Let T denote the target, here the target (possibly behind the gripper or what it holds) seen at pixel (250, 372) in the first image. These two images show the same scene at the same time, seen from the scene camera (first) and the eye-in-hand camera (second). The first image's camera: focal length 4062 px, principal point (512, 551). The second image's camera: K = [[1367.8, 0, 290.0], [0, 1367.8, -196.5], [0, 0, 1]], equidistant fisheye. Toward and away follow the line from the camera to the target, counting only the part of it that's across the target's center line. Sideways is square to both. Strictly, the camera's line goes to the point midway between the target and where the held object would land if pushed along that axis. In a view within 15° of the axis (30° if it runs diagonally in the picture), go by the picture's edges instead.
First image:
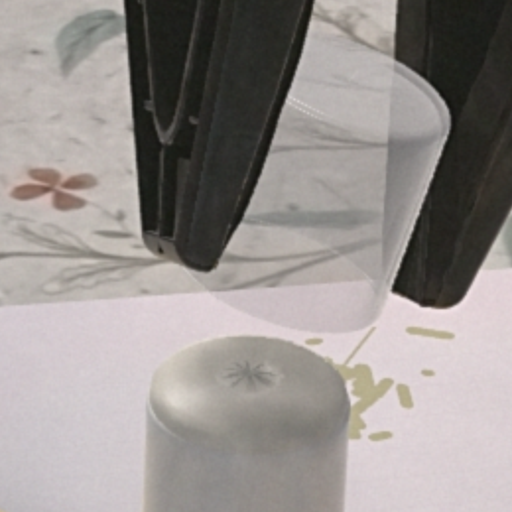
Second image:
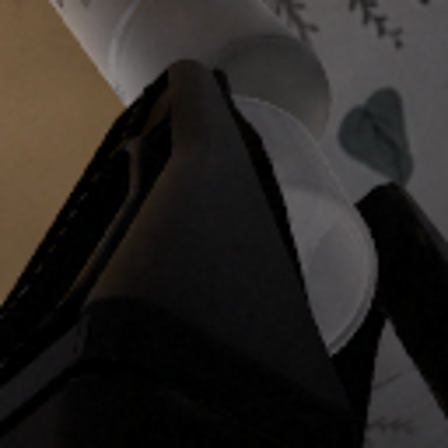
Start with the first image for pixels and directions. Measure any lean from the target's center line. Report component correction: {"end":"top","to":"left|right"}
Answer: {"end":"top","to":"left"}
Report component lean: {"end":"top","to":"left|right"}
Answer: {"end":"top","to":"right"}
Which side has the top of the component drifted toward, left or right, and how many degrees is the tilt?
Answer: Right, 16°
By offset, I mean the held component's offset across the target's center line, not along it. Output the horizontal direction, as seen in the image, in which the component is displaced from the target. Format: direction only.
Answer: right
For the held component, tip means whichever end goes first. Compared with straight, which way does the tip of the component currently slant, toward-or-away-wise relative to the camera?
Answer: Toward the camera
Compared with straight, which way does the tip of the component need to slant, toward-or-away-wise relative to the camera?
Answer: Away from the camera
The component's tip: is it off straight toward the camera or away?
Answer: Toward, by 6°.
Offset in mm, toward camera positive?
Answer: -9.1 mm
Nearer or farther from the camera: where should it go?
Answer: nearer
